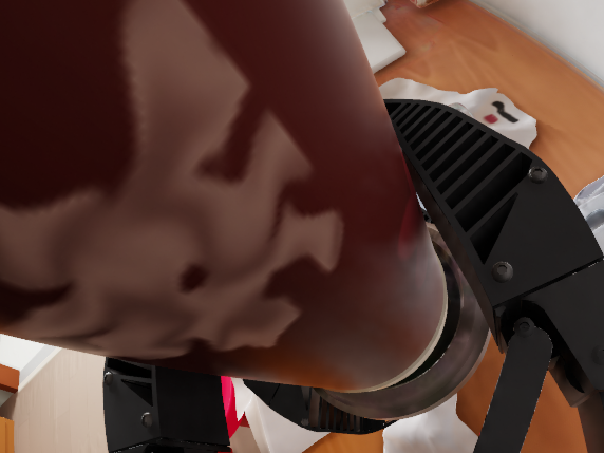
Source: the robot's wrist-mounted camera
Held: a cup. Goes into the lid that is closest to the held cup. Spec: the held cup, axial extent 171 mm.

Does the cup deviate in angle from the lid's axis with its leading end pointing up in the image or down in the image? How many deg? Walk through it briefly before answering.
Leading end at (363, 306)
50 mm back along its center line: (298, 254)
If it were straight, that would be at (290, 244)
The difference has a component of 11.8 px down in the image
At about 3.18 px/mm, that's 11.8 / 3.18 = 3.7 mm
Its back end leans asin(3.7 / 50) = 4° that way, so its leading end points up in the image
So: up, 4°
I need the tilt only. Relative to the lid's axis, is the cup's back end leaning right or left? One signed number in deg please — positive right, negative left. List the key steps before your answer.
Leading end at (363, 306)
50 mm back along its center line: (298, 254)
If it were straight, that would be at (290, 244)
The difference has a component of 8.8 px right
At about 3.19 px/mm, that's 8.8 / 3.19 = 2.8 mm
Its back end leans asin(2.8 / 50) = 3° that way, so its leading end points left
So: 3
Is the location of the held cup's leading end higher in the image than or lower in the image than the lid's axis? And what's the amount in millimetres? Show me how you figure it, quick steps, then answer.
Leading end at (363, 306), lid at (378, 305)
Gap along the axis ≈ 14.9 mm
Pushed straight in, it lands at (377, 319)
Its miss has a component of 13.5 px down in the image
Scale that way ≈ 2.28 px/mm
Offset = 13.5 / 2.28 = 5.9 mm
So: lower, 5.9 mm
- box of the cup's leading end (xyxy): [288, 229, 447, 392]
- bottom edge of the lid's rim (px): (380, 390)
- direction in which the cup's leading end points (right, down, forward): [0.36, 0.32, 0.88]
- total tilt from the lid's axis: 5°
